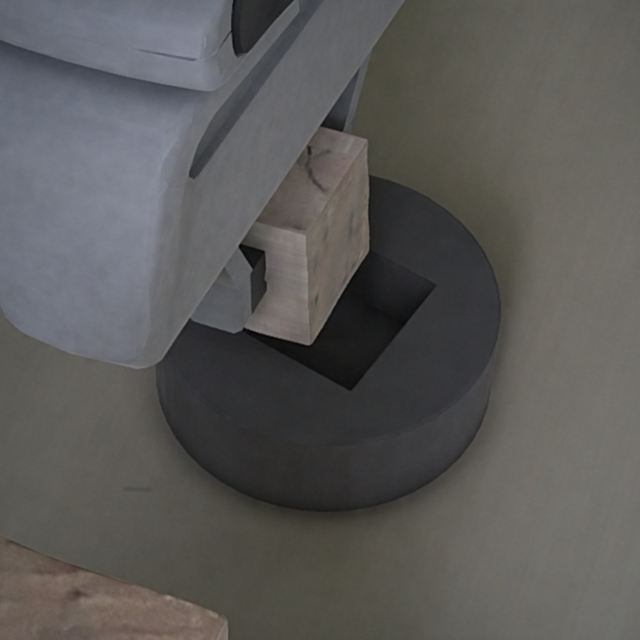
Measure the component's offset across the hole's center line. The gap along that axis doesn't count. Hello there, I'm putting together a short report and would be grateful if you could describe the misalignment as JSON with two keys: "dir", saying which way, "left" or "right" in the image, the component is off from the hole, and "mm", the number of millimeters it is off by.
{"dir": "left", "mm": 15}
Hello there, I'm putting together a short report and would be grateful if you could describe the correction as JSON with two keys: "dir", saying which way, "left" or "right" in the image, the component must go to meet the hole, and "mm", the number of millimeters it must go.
{"dir": "right", "mm": 15}
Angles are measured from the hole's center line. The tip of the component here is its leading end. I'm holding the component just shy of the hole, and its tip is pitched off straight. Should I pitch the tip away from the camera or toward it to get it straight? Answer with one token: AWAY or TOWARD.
AWAY
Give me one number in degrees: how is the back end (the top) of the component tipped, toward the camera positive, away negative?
-8°
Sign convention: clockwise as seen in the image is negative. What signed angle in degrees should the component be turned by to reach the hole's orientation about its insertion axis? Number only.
-10
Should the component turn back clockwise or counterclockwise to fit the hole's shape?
clockwise
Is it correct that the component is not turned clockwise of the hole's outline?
Yes
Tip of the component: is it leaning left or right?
Right.
